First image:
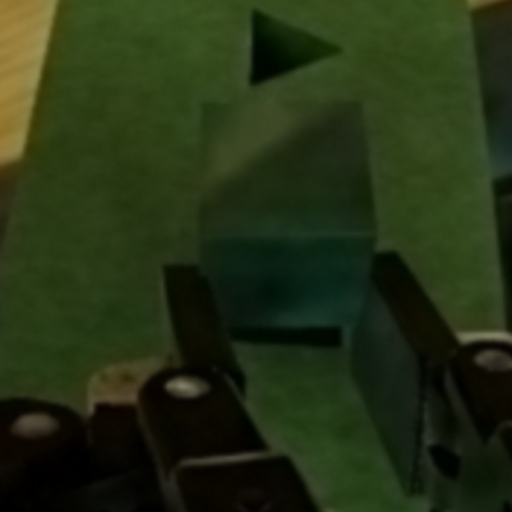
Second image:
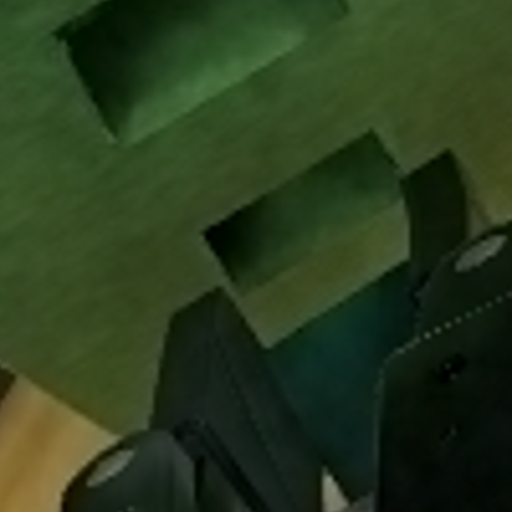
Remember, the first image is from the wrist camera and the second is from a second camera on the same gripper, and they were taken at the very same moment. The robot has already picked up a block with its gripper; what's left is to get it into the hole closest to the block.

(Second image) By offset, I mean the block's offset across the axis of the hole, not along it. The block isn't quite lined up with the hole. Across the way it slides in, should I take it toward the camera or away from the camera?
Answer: away
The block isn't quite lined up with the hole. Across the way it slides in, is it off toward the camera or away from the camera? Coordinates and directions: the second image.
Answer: toward
